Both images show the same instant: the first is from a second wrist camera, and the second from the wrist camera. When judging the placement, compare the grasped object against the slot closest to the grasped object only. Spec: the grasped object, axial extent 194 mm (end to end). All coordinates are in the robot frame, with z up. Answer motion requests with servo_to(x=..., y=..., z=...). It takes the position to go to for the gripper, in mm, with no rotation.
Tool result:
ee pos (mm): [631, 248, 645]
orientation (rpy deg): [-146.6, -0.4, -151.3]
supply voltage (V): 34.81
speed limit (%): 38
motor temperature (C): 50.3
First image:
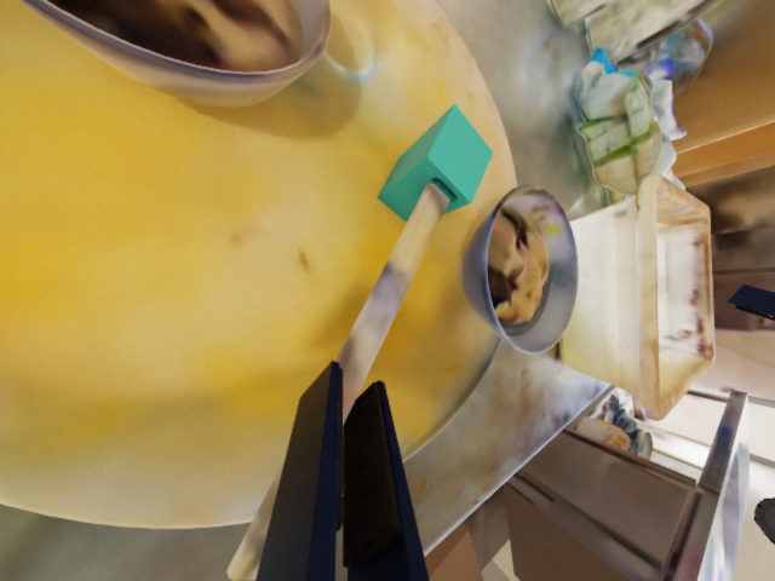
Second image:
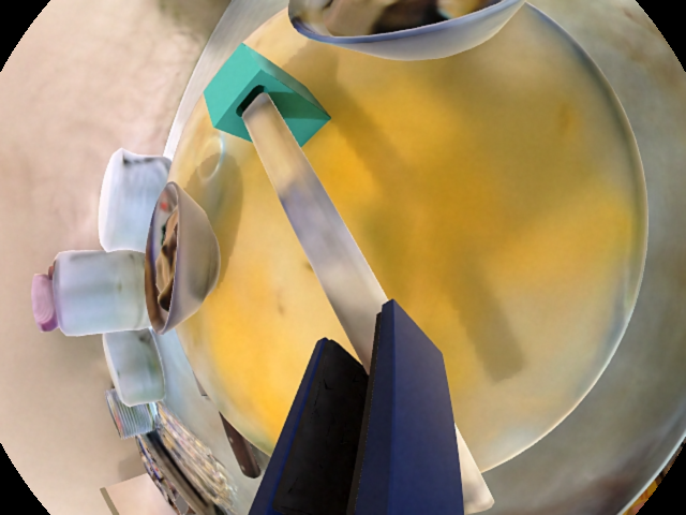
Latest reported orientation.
[-146.6, -0.4, -151.3]

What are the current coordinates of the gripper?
[631, 248, 645]
